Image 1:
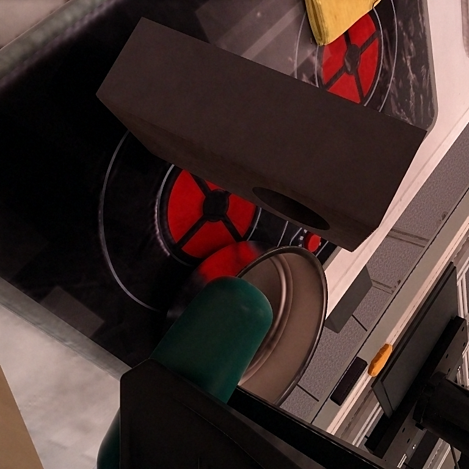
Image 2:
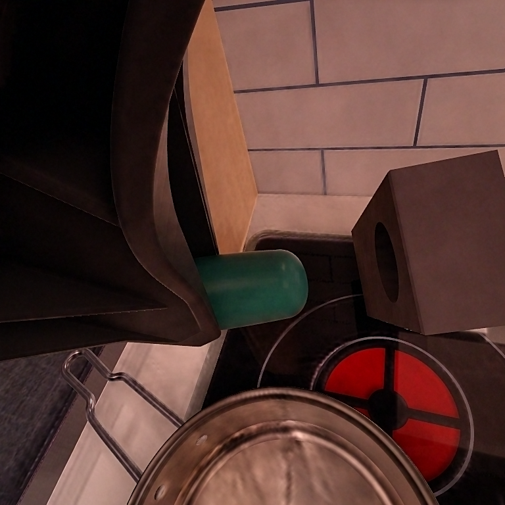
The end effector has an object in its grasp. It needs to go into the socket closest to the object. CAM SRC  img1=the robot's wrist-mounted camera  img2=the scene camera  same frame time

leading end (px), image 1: [250, 283]
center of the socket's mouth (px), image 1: [290, 209]
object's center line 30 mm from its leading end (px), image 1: [197, 371]
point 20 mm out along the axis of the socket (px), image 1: [258, 268]
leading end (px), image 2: [307, 280]
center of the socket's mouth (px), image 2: [385, 262]
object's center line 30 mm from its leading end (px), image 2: [219, 292]
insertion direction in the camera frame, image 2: [0.98, -0.16, -0.14]
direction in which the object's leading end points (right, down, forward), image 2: [0.97, -0.16, -0.20]
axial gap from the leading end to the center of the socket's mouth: 25.0 mm
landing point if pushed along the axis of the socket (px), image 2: [386, 268]
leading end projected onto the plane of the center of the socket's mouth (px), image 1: [289, 210]
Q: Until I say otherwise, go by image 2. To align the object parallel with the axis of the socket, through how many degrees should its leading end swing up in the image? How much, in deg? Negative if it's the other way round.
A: 0
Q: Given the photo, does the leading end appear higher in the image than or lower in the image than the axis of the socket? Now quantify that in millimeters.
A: lower, 1.9 mm
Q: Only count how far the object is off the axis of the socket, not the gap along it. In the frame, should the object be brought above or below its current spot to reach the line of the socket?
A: Above
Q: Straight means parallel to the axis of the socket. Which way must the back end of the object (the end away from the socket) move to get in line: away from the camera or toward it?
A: Toward it
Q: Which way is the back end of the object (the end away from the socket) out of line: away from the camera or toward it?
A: Away from the camera
